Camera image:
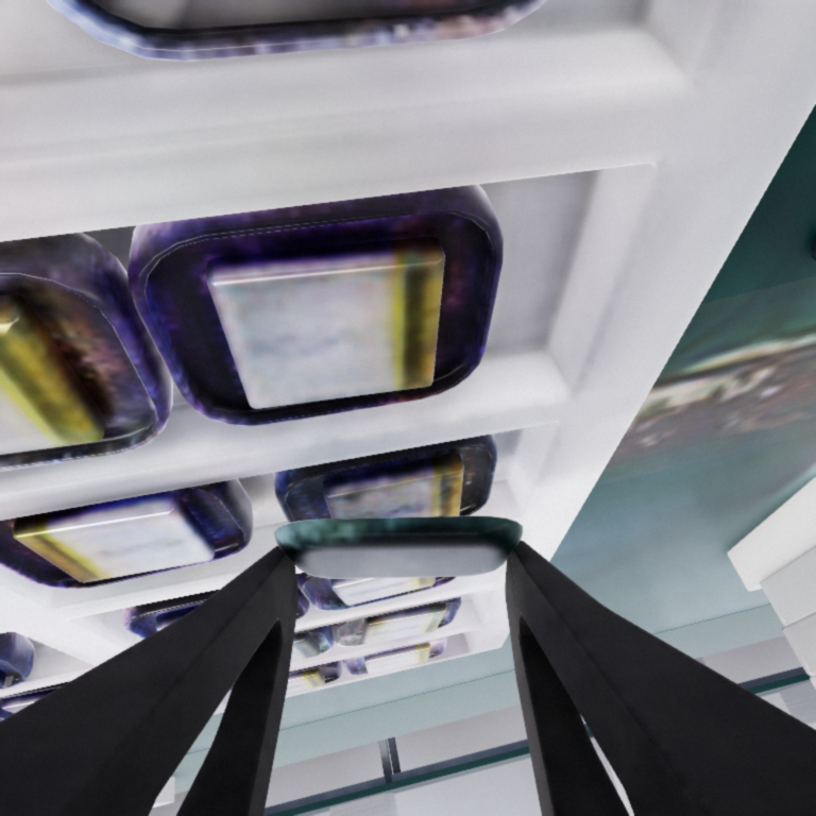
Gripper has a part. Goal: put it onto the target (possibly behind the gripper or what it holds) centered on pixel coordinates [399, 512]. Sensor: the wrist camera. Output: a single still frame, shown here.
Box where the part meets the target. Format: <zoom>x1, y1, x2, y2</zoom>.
<zoom>210, 310, 550, 650</zoom>
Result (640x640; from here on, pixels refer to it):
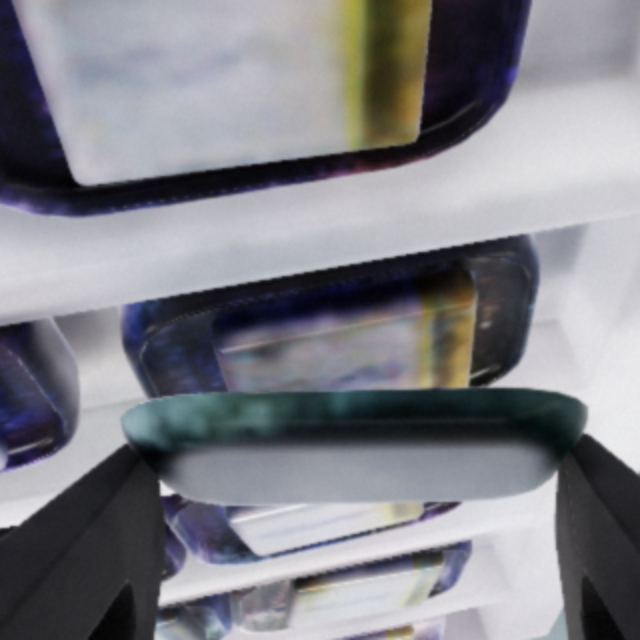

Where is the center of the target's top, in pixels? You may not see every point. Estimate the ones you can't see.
(355, 380)

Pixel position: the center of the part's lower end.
(357, 439)

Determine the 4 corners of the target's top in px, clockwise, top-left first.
(213, 356), (482, 300), (471, 400), (245, 449)

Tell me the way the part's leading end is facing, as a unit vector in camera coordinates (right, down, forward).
[-0.02, -0.89, 0.45]

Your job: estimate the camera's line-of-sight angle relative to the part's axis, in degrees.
77

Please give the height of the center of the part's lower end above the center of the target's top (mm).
9

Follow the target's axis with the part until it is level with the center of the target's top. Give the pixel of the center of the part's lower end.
(339, 360)

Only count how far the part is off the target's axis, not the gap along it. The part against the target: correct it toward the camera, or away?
away

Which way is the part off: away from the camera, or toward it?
toward

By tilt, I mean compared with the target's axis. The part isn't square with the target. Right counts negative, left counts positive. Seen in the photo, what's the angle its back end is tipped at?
12°

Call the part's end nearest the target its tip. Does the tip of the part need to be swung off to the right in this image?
No.

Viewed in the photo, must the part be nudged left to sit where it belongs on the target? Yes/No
No

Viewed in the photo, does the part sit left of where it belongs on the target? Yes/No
Yes

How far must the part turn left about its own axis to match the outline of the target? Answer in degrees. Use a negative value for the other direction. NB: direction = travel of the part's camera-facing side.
0

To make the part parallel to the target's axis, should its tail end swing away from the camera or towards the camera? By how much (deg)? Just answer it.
8° towards

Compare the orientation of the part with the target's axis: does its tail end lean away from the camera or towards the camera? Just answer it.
Away
